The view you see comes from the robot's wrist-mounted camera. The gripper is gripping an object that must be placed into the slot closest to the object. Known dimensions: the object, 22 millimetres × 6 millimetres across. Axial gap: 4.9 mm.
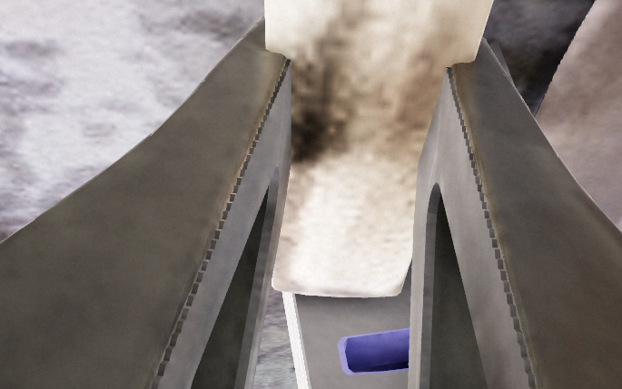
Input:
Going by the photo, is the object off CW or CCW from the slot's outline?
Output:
It's off 12° CW.
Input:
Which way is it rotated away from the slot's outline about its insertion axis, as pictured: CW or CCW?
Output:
CW
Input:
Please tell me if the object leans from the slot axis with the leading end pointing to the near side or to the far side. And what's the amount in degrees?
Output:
4° to the far side
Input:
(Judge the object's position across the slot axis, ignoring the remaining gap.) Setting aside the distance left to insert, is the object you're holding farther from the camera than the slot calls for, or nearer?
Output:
Farther
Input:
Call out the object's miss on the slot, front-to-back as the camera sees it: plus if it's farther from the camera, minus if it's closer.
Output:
+6 mm
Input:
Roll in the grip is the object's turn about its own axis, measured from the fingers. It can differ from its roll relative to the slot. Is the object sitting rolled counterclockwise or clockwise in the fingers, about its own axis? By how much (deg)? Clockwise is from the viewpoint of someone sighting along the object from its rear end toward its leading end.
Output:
3° counterclockwise
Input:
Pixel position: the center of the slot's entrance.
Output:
(412, 348)
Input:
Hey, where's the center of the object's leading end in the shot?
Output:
(336, 280)
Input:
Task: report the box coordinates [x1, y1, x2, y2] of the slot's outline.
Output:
[344, 322, 478, 372]
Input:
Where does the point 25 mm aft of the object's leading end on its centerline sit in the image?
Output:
(346, 210)
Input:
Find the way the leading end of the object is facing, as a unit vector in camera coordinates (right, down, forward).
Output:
[-0.06, 0.48, 0.88]
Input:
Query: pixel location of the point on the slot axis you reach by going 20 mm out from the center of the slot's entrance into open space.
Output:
(431, 295)
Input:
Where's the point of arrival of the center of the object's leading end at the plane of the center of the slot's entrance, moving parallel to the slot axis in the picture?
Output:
(334, 293)
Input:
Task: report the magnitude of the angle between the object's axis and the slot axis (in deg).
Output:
4
